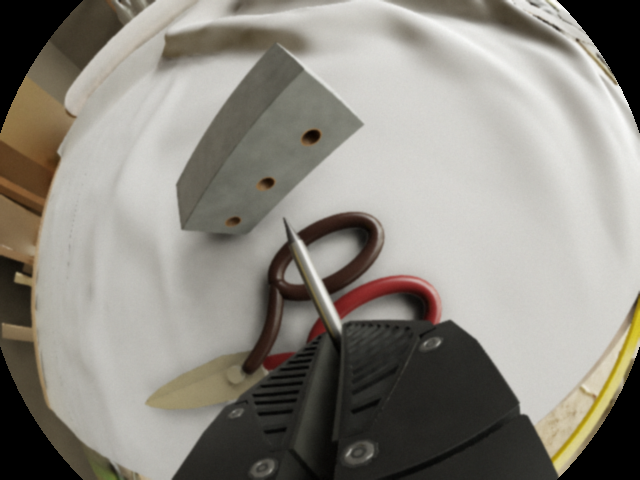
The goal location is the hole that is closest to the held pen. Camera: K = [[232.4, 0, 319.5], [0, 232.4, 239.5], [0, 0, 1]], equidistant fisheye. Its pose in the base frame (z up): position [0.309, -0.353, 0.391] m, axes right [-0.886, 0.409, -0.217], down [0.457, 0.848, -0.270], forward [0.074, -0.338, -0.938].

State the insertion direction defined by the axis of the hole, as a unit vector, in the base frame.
[0.00, -1.00, 0.00]
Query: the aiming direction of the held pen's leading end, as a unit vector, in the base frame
[-0.01, -1.00, 0.08]
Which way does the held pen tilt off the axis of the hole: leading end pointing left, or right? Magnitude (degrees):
Left, 1 degree
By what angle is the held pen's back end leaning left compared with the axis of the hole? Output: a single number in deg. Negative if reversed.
-1
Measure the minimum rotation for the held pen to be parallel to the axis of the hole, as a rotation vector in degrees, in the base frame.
[4, 0, 0]
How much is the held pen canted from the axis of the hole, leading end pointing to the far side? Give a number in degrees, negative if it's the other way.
-4
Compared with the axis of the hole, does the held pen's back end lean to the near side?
No
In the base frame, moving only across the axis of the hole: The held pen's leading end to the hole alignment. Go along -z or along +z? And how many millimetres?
+z, 0.4 mm
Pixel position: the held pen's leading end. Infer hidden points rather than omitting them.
(283, 216)
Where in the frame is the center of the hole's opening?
(266, 184)
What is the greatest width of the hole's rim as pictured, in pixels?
18 px
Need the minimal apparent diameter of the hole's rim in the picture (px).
11 px
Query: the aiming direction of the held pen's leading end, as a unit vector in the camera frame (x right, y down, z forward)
[-0.42, -0.87, 0.26]
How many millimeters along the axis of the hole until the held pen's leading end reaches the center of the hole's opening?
21.4 mm
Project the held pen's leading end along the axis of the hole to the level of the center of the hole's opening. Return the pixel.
(269, 182)
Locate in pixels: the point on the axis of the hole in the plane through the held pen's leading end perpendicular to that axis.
(280, 218)
